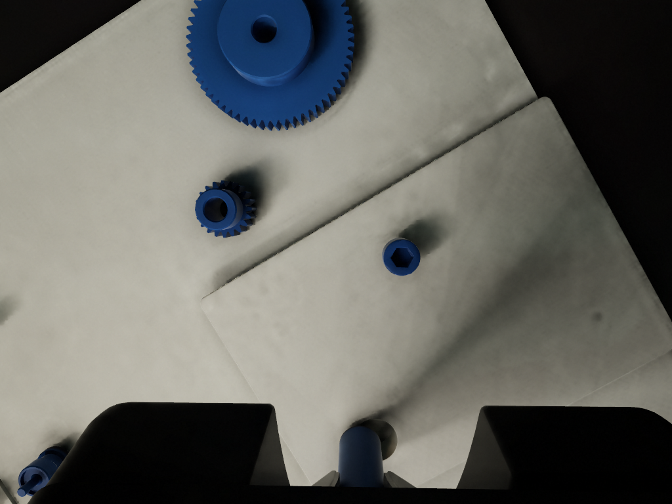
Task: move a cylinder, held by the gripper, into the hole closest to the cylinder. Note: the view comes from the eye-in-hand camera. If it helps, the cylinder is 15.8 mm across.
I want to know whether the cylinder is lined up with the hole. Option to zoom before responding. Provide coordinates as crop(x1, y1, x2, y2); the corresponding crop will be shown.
crop(280, 354, 430, 504)
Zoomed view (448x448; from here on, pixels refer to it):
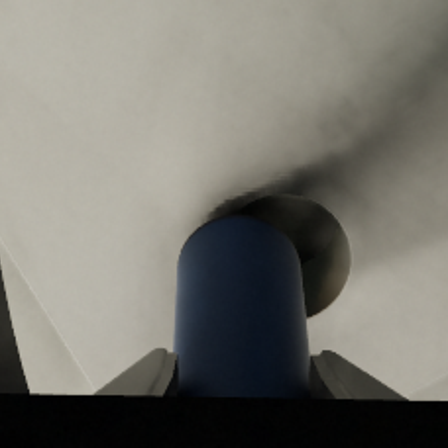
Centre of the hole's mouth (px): [284, 258]
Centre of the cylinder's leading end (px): [238, 269]
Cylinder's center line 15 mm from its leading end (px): [240, 341]
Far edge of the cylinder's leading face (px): [243, 325]
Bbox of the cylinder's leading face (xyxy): [177, 212, 300, 325]
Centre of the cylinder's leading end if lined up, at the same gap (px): [285, 268]
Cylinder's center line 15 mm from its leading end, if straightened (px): [241, 333]
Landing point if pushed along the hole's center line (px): [238, 259]
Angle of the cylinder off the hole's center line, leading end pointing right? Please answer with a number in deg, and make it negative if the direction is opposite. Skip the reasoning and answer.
1
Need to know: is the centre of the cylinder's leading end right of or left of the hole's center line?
Left
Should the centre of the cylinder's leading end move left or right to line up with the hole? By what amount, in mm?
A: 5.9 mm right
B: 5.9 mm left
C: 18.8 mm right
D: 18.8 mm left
A
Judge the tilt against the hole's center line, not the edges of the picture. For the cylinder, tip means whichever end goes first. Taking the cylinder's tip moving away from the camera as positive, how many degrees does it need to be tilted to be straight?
4°
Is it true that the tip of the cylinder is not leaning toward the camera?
No
